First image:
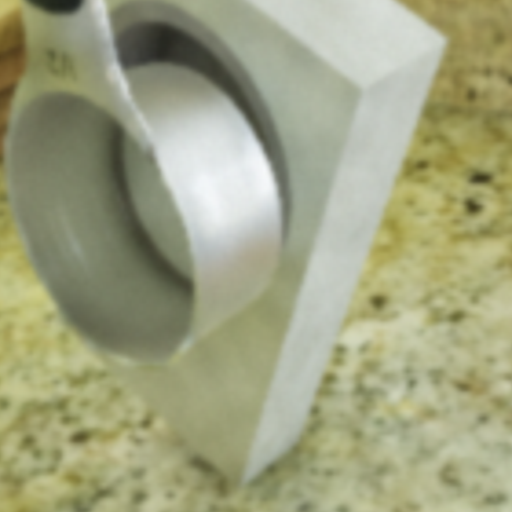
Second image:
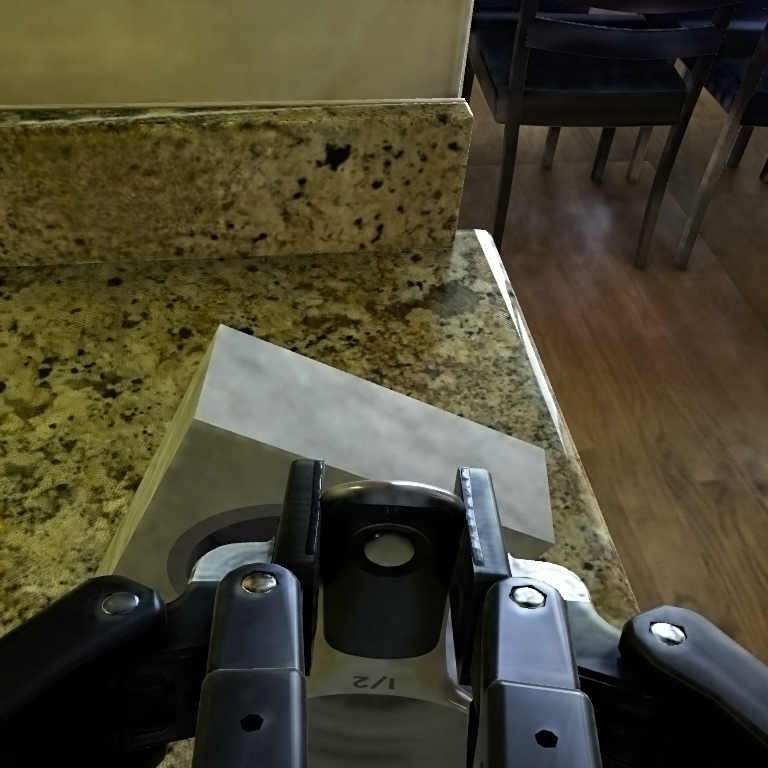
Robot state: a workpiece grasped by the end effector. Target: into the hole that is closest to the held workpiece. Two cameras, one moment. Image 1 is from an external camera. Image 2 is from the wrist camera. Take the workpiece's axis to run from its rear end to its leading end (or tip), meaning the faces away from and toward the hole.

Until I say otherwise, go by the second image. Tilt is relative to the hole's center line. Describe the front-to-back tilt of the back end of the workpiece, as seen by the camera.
Leaning toward the camera
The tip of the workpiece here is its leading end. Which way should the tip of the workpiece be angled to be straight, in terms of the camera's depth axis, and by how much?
Toward the camera, 5°
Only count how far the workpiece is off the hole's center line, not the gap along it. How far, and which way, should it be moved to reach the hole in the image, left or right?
21.2 mm left
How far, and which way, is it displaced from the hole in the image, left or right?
21.2 mm right
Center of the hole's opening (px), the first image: [184, 150]
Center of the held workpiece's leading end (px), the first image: [194, 190]
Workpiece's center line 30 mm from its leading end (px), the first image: [109, 229]
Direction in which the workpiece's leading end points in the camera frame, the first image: [0.68, -0.50, 0.54]
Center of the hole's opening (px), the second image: [306, 585]
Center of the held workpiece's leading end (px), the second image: [375, 642]
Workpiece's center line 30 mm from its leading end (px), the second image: [371, 747]
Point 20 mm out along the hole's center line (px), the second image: [298, 649]
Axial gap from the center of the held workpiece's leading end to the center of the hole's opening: 16.6 mm
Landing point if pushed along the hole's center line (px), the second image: [378, 589]
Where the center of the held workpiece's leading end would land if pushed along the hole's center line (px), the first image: [237, 165]
